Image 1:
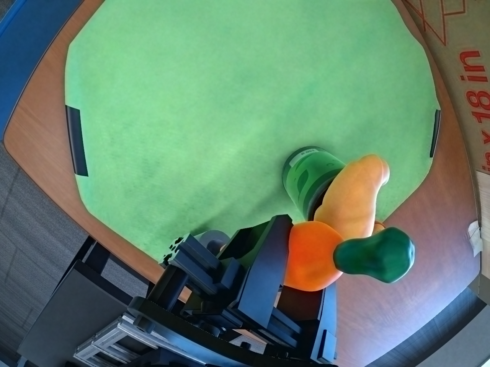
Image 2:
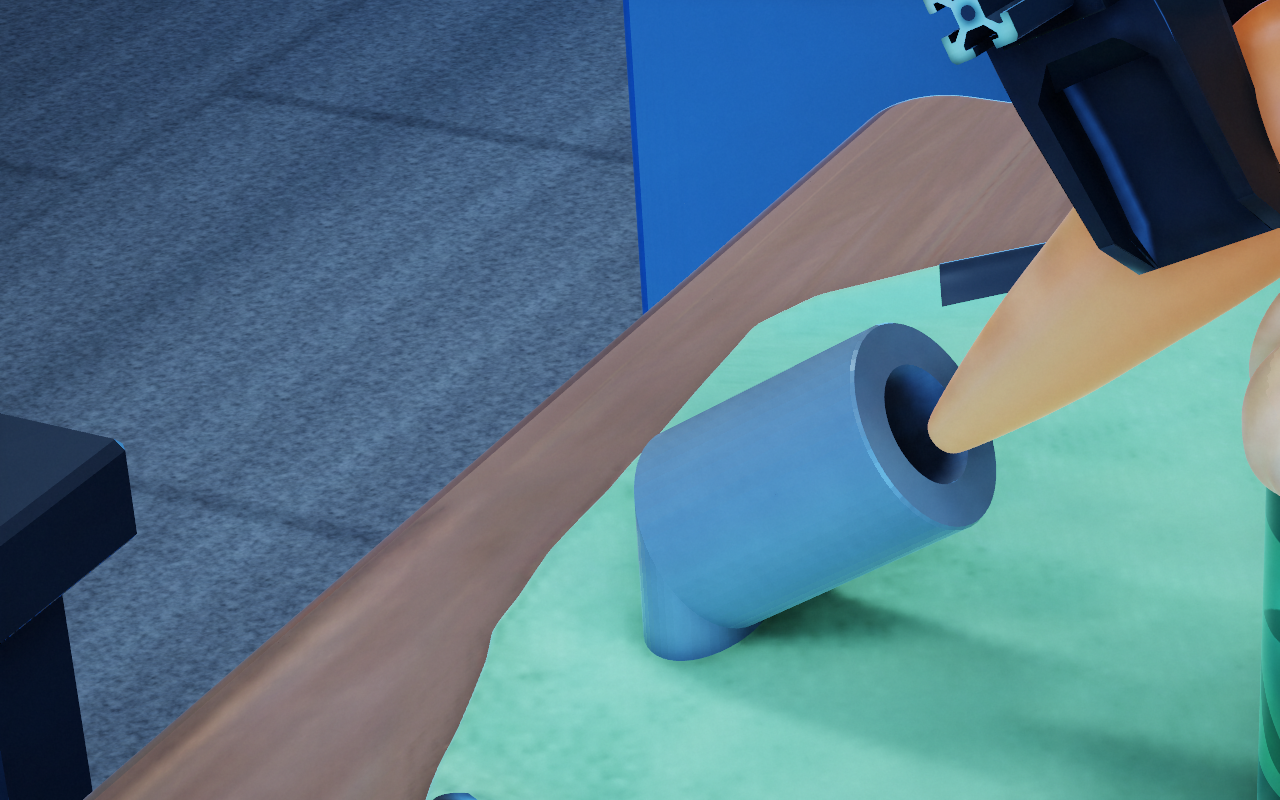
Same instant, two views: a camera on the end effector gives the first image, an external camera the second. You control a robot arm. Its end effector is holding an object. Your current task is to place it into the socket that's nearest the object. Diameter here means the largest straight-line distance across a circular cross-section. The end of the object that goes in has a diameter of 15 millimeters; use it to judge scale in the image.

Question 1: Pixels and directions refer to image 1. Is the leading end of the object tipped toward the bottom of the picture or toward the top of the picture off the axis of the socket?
Up
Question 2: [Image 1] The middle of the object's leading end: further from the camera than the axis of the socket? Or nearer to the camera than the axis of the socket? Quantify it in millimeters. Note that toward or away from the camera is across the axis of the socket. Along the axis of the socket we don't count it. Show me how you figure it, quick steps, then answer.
Image 1: leading end at (223, 250), socket at (217, 252)
Image 2: leading end at (939, 440), socket at (926, 424)
Let g be the gap along the axis, d the offset away from image 1's camera, and s the offset downward in image 1
s ≈ 0.1 mm
In image 1 it looks 3.9 mm out along the axis: 0.58 g + 0.81 d = 3.9
In image 2 it looks 0.6 mm out along the axis: 0.84 g - 0.28 d - 0.45 s = 0.6
Solving: g = 1.9 mm, d = 3.4 mm
Answer: Further, 3.4 mm
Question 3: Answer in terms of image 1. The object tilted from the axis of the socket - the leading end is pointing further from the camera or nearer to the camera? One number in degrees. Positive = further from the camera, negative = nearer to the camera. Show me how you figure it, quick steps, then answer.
Leading end at (223, 250)
50 mm back along its center line: (269, 252)
If it were straight, that would be at (278, 235)
The difference has a component of 11.4 px nearer to the camera
At about 1.29 px/mm, that's 11.4 / 1.29 = 8.8 mm
Its rear end leans asin(8.8 / 50) = 10° that way, so its leading end points further from the camera
Answer: 10
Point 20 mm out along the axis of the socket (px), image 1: (236, 247)
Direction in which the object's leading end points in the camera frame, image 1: [-0.54, 0.21, 0.82]
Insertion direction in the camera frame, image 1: [-0.64, 0.35, 0.68]
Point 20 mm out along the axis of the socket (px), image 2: (1037, 371)
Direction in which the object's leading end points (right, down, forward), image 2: [-0.59, 0.55, 0.59]
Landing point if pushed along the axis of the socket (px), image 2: (928, 445)
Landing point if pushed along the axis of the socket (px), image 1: (221, 251)
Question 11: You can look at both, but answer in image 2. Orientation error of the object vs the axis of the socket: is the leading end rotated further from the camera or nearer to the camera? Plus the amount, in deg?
Further, 1°
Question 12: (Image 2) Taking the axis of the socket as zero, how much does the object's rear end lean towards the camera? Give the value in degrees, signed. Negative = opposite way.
1
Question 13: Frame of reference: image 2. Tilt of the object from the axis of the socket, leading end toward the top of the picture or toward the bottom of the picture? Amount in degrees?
Down, 13°
